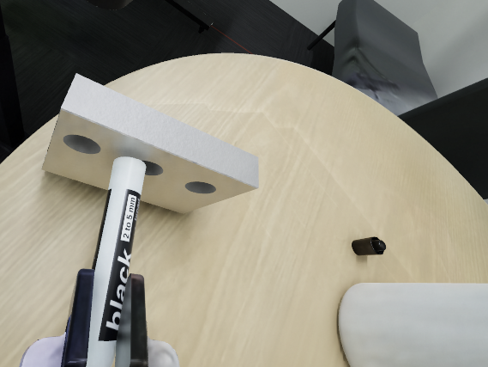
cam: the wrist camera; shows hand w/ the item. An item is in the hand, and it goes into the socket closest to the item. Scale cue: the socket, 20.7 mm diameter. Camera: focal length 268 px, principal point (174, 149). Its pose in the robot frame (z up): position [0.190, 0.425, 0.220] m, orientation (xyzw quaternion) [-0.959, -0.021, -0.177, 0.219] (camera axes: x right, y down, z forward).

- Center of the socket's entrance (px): (146, 168)
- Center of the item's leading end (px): (130, 163)
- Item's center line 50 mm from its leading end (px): (112, 257)
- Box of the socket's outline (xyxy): [129, 160, 163, 175]
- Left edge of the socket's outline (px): (129, 164)
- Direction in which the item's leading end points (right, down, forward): [0.09, -0.88, 0.47]
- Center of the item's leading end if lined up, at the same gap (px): (145, 173)
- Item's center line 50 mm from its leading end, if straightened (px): (106, 256)

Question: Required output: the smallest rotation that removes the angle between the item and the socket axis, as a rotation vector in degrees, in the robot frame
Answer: [0, 0, -3]

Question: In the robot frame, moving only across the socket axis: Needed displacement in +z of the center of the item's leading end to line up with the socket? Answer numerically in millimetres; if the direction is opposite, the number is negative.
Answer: -7.9

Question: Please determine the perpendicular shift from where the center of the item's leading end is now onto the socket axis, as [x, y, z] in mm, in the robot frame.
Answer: [11.1, -2.2, -7.9]

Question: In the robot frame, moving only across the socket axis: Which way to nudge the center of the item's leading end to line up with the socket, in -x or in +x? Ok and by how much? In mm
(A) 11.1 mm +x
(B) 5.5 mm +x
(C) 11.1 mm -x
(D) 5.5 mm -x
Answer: A

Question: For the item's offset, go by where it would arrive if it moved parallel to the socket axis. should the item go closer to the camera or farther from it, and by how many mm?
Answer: farther from the camera, 9.5 mm

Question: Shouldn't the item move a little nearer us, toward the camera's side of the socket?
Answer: No

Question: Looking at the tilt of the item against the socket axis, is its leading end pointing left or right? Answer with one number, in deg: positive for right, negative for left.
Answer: -3

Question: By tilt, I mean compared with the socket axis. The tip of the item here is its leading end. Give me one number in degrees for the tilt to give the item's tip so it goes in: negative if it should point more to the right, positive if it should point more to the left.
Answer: -3°
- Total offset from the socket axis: 13.8 mm
